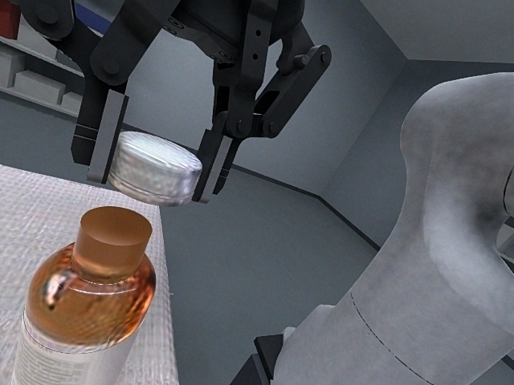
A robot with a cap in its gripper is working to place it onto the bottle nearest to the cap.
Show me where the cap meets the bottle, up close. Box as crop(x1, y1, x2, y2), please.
crop(50, 120, 230, 300)
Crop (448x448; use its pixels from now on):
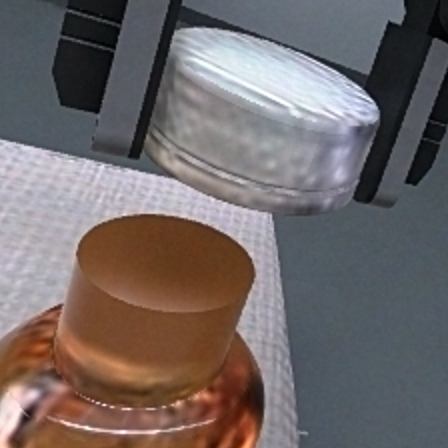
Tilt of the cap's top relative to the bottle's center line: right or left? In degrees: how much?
0°
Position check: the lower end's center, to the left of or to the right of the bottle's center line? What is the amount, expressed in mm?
8 mm right
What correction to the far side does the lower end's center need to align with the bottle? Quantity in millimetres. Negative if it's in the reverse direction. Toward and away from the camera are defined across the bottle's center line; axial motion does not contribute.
4
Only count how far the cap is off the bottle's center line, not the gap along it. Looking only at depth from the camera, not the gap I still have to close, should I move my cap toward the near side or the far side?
Toward the far side.
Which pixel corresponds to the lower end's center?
(254, 158)
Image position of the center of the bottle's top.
(173, 259)
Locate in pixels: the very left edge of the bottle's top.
(80, 237)
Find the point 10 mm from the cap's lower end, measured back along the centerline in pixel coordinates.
(271, 115)
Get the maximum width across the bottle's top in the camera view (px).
181
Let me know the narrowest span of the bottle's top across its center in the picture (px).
96
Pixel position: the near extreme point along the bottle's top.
(151, 309)
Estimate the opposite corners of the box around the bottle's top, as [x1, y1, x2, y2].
[76, 214, 255, 312]
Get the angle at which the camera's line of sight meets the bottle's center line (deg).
54
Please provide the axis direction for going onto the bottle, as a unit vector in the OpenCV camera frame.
[-0.46, 0.84, 0.30]
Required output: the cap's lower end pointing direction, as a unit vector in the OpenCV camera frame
[-0.45, 0.84, 0.29]
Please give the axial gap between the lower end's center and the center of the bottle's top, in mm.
31
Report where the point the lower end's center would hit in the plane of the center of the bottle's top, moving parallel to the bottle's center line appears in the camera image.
(208, 279)
